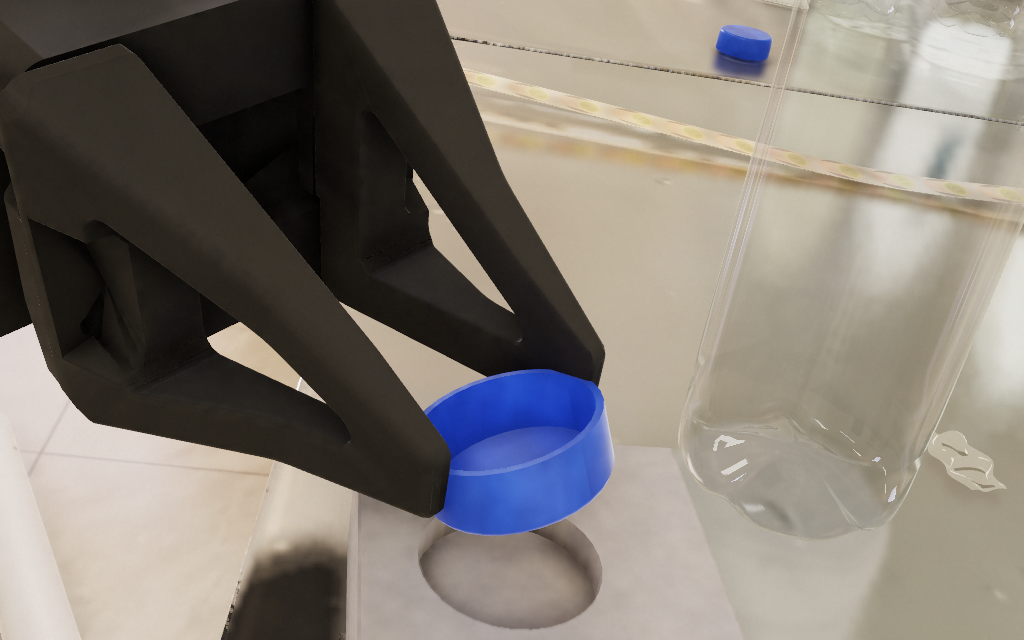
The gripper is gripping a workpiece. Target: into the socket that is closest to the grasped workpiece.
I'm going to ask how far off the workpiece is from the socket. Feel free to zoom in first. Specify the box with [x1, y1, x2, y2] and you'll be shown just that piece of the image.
[290, 240, 690, 640]
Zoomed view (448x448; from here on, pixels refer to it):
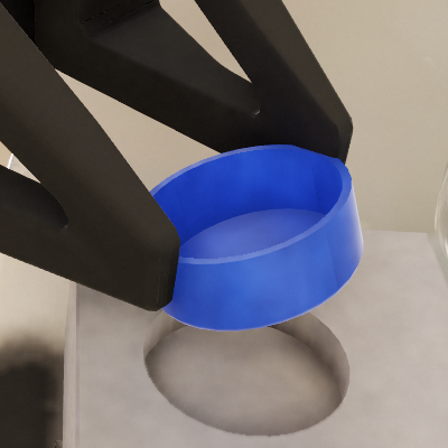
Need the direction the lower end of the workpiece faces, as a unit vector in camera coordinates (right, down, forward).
[0.21, 0.89, 0.40]
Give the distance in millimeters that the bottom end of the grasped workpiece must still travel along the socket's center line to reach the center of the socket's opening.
26.4 mm
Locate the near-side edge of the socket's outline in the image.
[232, 433]
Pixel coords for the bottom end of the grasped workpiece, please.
[258, 269]
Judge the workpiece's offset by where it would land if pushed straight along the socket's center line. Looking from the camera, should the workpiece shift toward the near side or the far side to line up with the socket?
Far side
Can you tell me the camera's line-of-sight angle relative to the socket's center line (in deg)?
48°
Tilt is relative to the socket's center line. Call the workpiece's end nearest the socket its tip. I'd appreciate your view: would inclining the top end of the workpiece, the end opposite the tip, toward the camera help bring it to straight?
Yes
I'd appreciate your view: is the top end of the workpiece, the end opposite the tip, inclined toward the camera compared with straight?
No
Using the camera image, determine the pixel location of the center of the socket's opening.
[247, 357]
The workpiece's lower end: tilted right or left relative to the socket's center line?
Right
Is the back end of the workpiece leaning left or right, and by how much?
Left, 22°
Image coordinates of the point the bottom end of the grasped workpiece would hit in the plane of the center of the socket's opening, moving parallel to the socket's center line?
[230, 411]
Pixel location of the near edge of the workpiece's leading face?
[242, 336]
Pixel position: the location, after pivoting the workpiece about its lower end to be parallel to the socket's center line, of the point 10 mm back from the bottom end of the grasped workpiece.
[270, 209]
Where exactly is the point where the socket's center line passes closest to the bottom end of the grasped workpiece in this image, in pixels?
[274, 219]
